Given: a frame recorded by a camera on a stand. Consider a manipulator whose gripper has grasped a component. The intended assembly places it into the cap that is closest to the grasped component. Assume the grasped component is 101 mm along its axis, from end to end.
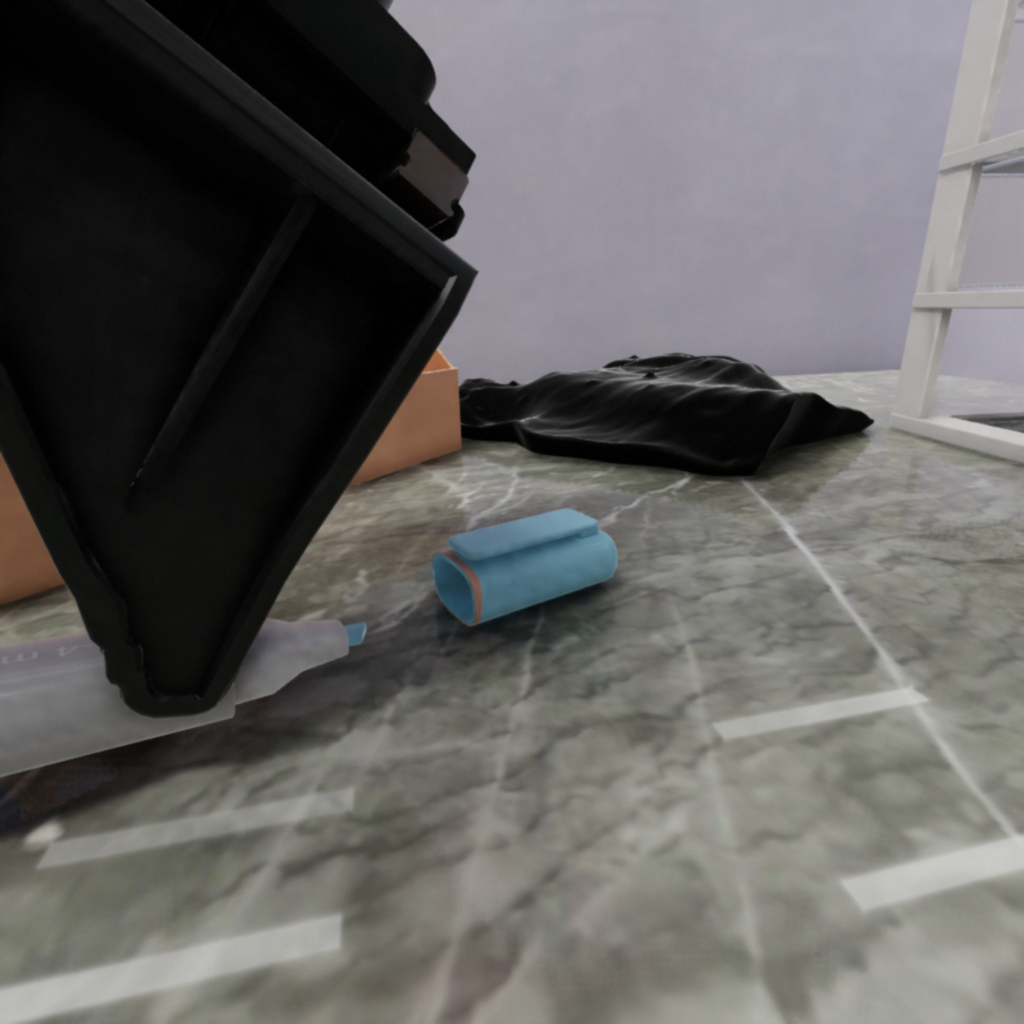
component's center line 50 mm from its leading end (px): (71, 690)
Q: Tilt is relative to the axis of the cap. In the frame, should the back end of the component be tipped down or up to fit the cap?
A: down
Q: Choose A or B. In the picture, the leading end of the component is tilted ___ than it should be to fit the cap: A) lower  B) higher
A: A
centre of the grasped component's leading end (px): (368, 629)
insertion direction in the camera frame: [0.85, -0.20, 0.49]
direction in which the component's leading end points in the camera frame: [0.82, -0.08, 0.57]
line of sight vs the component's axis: 71 degrees
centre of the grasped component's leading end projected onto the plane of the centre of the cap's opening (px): (469, 598)
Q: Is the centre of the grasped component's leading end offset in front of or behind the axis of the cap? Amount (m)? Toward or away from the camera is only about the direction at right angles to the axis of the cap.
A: in front, 0.0084 m
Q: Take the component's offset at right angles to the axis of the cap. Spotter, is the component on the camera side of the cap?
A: Yes
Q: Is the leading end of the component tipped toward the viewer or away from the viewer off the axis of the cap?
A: away
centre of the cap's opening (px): (452, 588)
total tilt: 8 degrees
